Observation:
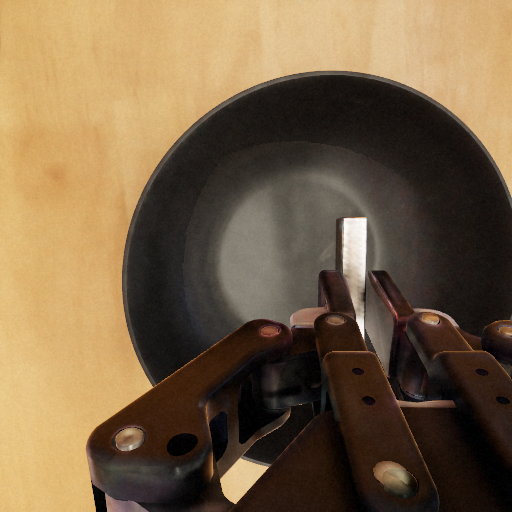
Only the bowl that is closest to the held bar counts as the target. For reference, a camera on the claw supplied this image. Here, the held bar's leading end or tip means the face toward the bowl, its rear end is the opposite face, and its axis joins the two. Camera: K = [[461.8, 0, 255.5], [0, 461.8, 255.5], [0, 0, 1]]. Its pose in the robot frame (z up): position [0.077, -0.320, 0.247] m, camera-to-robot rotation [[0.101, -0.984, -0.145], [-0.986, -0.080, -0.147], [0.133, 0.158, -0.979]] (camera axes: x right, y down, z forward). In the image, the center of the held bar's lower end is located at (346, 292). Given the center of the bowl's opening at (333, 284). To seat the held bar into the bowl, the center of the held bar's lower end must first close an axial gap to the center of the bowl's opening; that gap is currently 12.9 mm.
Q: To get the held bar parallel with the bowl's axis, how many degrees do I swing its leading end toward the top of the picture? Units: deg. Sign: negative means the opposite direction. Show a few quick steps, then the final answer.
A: Leading end at (346, 292)
10 mm back along its center line: (351, 295)
If it were straight, that would be at (355, 298)
The difference has a component of 2.8 px toward the top of the picture
At about 2.65 px/mm, that's 2.8 / 2.65 = 1.1 mm
Its rear end leans asin(1.1 / 10) = 6° that way, so its leading end points toward the bottom of the picture
So: 6

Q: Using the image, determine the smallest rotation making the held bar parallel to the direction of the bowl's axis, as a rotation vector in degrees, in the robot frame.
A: [8, -5, 0]

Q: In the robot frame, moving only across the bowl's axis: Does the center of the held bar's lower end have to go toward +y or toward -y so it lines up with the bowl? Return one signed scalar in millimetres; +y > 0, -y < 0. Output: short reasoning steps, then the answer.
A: Move to the right ≈ -1.3 mm, along [0.10, -0.99, 0.00]
Move toward the bottom of the picture ≈ -0.1 mm, along [-0.99, -0.10, 0.00]
y: -1.3 × -0.99 + -0.1 × -0.1 = 1.3 mm
So: 1.3

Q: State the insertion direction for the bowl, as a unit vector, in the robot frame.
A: [0.00, 0.00, -1.00]

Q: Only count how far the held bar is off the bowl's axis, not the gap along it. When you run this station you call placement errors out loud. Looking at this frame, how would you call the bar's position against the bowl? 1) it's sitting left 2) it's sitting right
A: 2

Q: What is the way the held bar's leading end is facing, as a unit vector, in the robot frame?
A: [-0.09, -0.14, -0.99]
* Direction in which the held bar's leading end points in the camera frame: [0.00, -0.05, 1.00]
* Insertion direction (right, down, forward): [-0.13, -0.16, 0.98]
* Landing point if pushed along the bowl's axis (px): (336, 284)
